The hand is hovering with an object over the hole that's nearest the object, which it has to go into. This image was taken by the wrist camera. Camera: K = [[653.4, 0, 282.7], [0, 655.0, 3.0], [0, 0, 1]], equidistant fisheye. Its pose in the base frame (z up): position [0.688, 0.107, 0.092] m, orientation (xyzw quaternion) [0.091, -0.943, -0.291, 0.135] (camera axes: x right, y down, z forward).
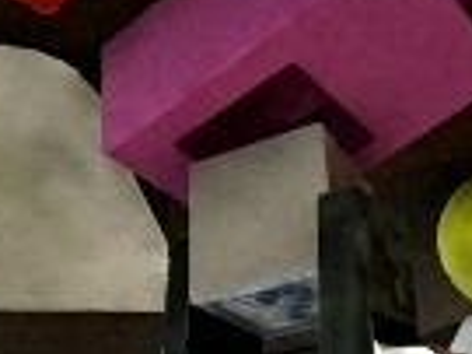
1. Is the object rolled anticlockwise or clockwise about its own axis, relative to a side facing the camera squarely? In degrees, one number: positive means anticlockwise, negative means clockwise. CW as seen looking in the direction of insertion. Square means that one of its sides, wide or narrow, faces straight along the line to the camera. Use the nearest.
22
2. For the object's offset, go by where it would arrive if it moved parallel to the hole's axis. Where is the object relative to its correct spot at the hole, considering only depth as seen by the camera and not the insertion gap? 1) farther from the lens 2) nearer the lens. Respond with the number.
1
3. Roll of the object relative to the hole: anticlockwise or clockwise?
Clockwise
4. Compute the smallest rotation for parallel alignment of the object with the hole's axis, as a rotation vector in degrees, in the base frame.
[9, -4, 0]
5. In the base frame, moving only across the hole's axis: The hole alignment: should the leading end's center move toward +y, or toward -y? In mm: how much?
6 mm -y
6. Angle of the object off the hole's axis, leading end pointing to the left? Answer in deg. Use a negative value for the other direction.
-7
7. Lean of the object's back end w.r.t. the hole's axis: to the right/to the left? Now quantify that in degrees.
7 degrees left
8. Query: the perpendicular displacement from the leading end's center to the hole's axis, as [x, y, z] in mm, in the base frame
[2.2, -6.3, 0.0]
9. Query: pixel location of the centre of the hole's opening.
(279, 142)
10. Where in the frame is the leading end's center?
(284, 176)
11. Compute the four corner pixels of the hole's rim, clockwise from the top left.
(170, 144), (292, 59), (378, 138), (268, 208)
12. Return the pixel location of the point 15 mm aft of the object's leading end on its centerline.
(292, 244)
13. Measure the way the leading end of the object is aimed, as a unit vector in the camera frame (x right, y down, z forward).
[-0.09, -0.69, 0.72]
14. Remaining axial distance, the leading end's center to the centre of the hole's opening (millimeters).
3 mm
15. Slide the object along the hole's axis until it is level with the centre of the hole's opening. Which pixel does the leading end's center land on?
(281, 164)
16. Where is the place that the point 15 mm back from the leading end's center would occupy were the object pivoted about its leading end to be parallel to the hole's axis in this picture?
(301, 237)
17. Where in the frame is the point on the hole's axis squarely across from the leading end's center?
(282, 154)
